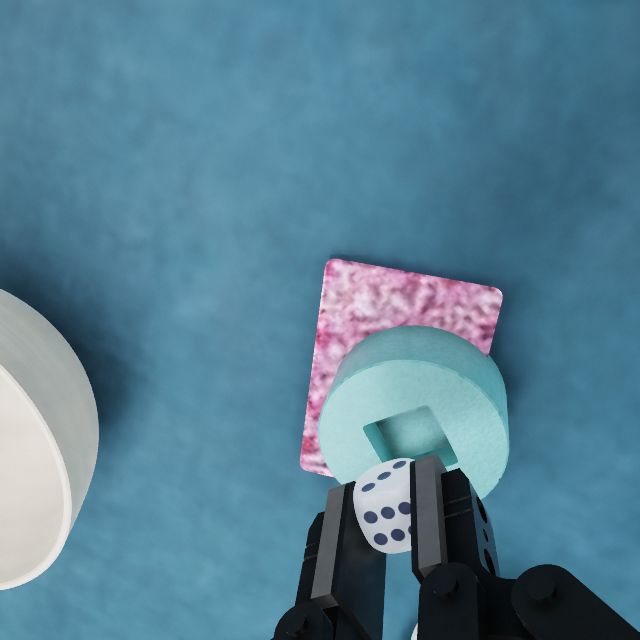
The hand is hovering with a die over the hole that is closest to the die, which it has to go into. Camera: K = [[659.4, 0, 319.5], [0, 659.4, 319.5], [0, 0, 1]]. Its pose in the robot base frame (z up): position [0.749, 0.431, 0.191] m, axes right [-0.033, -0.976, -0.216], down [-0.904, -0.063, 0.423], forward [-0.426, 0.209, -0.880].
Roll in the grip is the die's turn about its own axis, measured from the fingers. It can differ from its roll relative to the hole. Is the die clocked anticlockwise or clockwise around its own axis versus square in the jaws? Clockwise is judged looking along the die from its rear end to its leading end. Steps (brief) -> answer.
Across its leading end, its midline runs from (370, 495) to (430, 478)
Square in the fingers, that would run from (371, 496) to (429, 477)
So it's rolled about 2° clockwise
Final answer: Clockwise
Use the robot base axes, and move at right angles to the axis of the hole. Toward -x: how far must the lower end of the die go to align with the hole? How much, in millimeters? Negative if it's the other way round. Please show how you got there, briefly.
Move to the right ≈ 0.9 mm, along [-0.11, -0.99, 0.00]
Move away from the viewer ≈ 0.1 mm, along [-0.99, 0.11, 0.00]
x: 0.9 × -0.11 + 0.1 × -0.99 = -0.2 mm
Final answer: 0.2
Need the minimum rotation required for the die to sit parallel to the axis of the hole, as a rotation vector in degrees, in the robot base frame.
[-1, -9, 0]
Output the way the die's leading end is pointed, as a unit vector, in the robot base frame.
[-0.15, 0.02, -0.99]
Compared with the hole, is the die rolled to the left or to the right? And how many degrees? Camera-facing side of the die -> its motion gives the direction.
3 degrees right
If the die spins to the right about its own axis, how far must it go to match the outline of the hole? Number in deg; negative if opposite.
-3
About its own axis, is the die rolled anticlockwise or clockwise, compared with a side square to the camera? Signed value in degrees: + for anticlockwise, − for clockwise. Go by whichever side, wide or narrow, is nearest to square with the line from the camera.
31
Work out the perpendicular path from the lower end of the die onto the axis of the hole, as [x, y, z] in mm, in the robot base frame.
[-0.2, -0.9, 0.0]
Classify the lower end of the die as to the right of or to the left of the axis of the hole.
Left
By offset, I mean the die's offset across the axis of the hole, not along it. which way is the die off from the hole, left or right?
left
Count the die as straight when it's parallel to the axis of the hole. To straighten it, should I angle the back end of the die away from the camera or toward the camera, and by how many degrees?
Away from the camera, 9 degrees
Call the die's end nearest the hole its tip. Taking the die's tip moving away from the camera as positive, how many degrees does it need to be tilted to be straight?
-9°
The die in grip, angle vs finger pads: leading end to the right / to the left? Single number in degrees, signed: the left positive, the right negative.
1
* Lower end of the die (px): (400, 486)
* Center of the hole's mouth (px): (410, 444)
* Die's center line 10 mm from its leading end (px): (396, 506)
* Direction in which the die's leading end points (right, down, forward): [0.20, -0.28, 0.94]
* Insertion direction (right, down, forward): [0.22, -0.42, 0.88]
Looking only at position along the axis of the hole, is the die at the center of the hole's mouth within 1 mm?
No
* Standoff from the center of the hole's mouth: 20.2 mm
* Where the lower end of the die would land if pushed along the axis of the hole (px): (407, 443)
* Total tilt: 9 degrees
